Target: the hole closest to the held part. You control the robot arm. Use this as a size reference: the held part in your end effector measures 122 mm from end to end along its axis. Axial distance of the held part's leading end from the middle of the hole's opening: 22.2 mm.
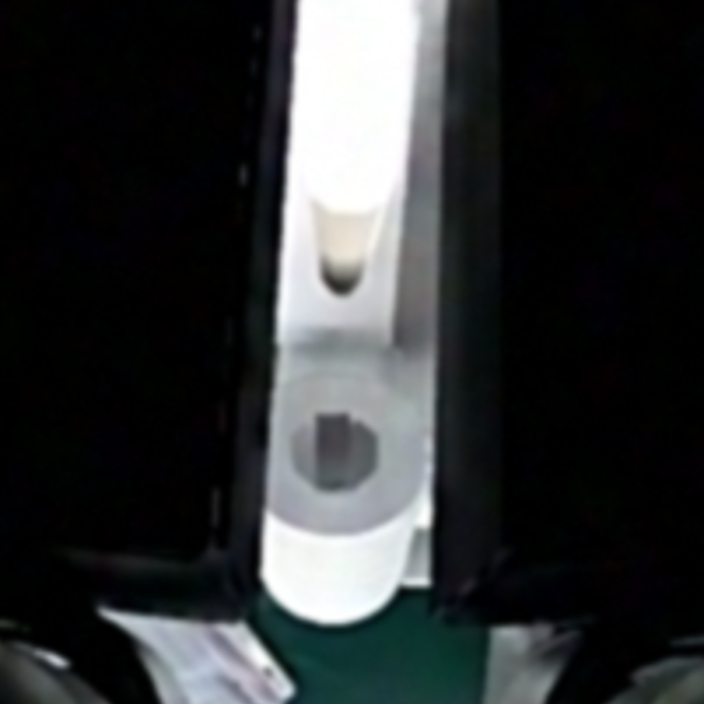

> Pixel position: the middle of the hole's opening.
(334, 451)
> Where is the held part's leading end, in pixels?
(341, 285)
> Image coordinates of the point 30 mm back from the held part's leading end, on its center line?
(358, 25)
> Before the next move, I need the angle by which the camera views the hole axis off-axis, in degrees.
19°
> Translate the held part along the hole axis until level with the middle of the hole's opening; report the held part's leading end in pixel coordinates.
(338, 377)
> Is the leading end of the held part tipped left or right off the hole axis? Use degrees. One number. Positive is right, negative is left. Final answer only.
-1
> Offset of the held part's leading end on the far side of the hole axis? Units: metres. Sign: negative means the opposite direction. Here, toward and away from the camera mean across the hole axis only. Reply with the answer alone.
0.0089
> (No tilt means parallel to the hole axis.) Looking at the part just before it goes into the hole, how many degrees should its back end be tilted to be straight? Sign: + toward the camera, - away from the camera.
+15°
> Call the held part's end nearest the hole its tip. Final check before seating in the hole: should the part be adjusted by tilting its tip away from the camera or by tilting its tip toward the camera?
It should be adjusted by tilting its tip 15° away from the camera.
